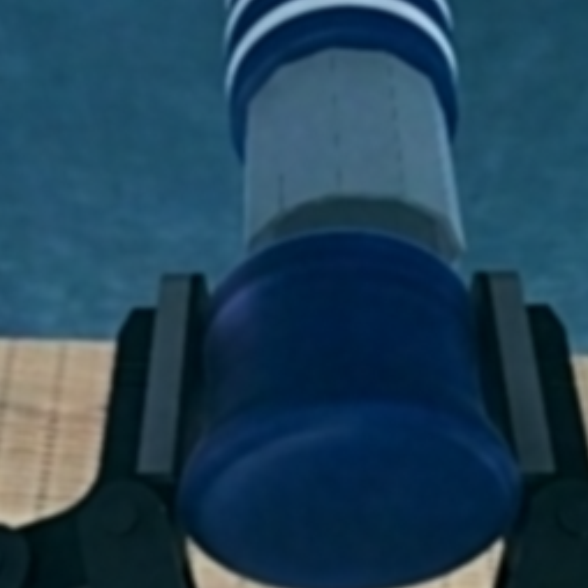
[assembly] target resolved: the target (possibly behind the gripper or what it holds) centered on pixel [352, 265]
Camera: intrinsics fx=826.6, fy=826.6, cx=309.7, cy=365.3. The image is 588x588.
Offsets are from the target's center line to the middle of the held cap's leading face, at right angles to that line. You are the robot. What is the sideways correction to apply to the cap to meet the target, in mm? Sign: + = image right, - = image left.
+3.3 mm
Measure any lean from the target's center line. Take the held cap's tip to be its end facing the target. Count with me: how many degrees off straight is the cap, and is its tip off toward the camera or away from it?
11 degrees, away from the camera.
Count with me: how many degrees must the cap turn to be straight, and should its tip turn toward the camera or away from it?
11 degrees, toward the camera.
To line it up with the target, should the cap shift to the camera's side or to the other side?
the other side
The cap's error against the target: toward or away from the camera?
Toward
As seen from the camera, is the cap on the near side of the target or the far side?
near
